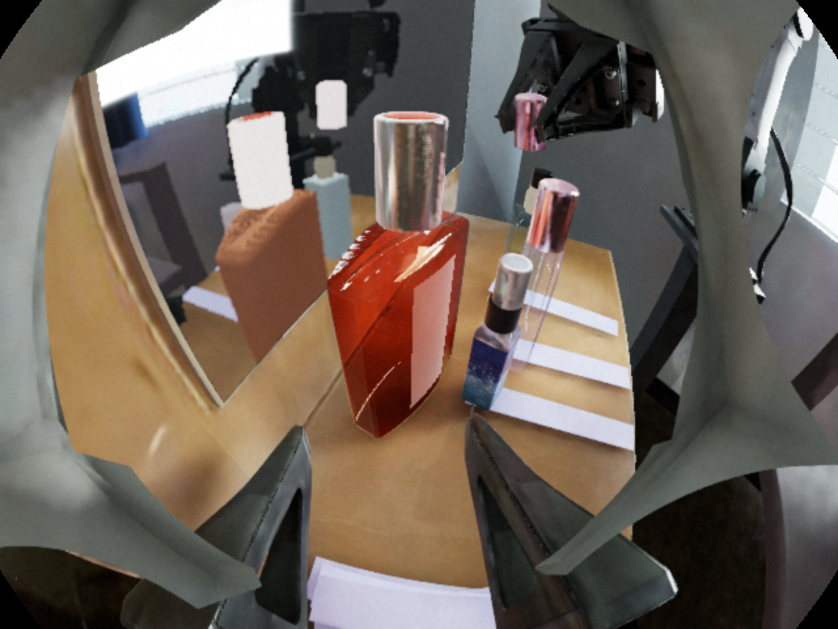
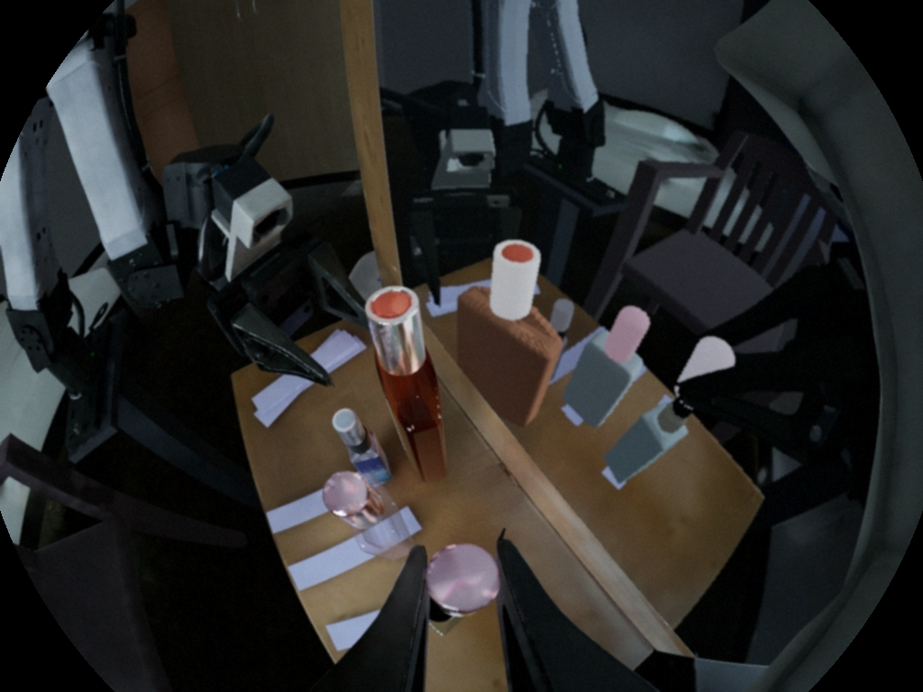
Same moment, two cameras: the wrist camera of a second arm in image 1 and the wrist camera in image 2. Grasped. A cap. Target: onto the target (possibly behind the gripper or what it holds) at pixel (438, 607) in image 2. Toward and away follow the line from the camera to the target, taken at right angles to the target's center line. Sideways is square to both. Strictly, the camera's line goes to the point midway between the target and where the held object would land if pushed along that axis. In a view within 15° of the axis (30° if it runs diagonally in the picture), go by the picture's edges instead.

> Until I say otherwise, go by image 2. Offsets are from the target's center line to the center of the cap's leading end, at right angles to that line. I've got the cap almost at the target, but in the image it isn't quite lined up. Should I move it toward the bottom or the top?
bottom
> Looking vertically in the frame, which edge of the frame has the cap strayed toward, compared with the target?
The top edge
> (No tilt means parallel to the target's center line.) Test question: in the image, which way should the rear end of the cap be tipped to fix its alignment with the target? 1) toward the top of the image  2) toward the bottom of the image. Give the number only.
2
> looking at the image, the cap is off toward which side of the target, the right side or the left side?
the right side
